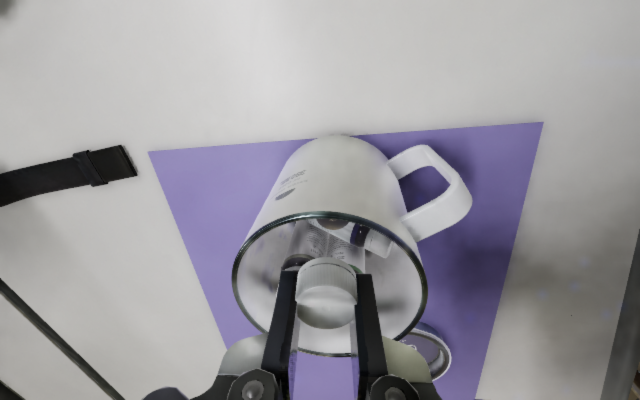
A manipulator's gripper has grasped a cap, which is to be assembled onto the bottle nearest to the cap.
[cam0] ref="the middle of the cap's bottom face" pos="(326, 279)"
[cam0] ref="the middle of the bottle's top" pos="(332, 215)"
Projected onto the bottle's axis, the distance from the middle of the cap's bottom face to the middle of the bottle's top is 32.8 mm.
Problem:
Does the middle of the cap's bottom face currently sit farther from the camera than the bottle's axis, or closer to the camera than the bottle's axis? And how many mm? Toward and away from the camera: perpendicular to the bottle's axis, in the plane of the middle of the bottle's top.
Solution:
7.0 mm farther
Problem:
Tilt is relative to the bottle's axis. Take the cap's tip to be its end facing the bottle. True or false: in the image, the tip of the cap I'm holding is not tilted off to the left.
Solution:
False
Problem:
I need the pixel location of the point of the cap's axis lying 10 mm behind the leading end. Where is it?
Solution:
(326, 300)
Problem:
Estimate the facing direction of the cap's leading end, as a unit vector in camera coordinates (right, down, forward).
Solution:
[0.03, -0.50, 0.87]
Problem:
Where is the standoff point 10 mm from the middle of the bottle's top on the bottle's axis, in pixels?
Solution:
(331, 227)
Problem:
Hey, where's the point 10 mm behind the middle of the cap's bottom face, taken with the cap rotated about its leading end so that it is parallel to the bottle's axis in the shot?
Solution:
(324, 300)
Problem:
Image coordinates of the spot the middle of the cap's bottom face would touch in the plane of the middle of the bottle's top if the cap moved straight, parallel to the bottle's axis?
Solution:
(332, 228)
